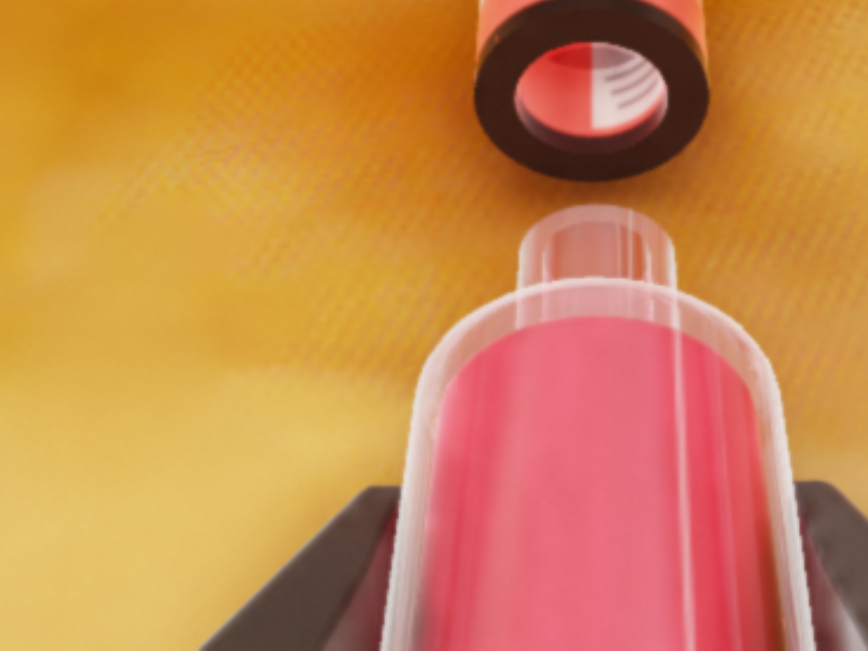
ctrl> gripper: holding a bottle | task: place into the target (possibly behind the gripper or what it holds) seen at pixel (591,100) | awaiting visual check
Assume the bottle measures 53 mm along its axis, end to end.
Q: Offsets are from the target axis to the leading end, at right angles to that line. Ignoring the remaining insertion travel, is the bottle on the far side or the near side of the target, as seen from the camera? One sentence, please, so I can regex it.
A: It is on the far side.

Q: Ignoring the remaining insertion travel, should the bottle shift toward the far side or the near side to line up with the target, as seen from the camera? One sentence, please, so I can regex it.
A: It should shift toward the near side.

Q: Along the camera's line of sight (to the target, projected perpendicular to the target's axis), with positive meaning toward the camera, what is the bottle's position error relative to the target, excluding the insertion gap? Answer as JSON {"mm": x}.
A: {"mm": -1.6}
